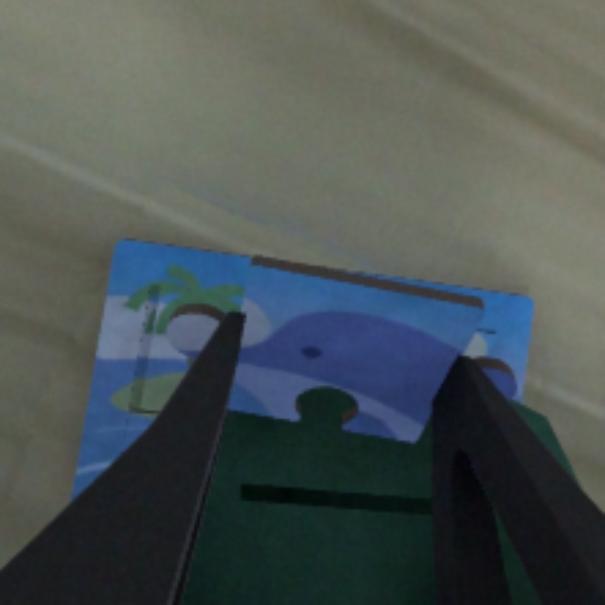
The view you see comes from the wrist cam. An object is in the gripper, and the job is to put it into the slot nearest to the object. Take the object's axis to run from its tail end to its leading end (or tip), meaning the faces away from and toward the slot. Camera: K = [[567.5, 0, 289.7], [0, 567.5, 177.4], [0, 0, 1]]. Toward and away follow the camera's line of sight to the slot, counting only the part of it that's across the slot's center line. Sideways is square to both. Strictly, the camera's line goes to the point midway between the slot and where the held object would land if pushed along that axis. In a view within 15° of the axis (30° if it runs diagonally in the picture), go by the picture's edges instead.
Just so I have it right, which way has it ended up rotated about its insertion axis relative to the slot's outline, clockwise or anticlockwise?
Clockwise
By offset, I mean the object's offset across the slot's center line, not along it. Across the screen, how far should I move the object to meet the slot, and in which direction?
21.0 mm to the right
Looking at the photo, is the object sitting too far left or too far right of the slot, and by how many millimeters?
Too far left, 21.0 mm
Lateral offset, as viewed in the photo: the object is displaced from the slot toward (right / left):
Left
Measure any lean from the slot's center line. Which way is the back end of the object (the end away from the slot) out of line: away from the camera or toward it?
Toward it
